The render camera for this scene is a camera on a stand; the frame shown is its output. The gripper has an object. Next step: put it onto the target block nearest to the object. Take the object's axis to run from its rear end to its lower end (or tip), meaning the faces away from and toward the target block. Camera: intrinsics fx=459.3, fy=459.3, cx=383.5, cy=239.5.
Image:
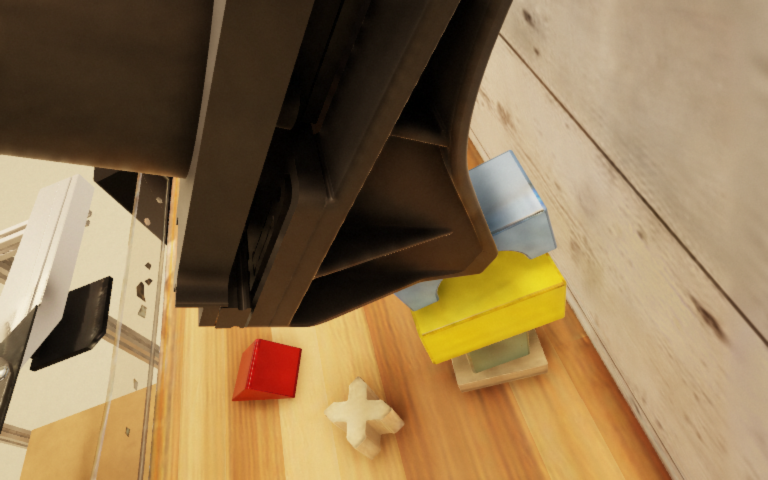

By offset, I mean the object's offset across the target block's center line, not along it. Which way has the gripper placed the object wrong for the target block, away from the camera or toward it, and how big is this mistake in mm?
Away from the camera, 10.1 mm.
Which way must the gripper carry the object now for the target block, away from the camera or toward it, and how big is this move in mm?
Toward the camera, 10.1 mm.
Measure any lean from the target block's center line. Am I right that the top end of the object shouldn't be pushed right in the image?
No
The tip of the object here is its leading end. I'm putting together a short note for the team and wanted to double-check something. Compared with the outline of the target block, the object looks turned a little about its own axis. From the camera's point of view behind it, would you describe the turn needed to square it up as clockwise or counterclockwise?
Counterclockwise
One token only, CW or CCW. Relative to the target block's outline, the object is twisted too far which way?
CW
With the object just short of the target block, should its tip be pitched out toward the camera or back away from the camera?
Out toward the camera
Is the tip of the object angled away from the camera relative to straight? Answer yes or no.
yes
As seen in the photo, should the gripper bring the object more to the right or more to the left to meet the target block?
It should bring it more to the right.
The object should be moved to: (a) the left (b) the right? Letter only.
b
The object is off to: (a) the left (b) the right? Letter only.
a
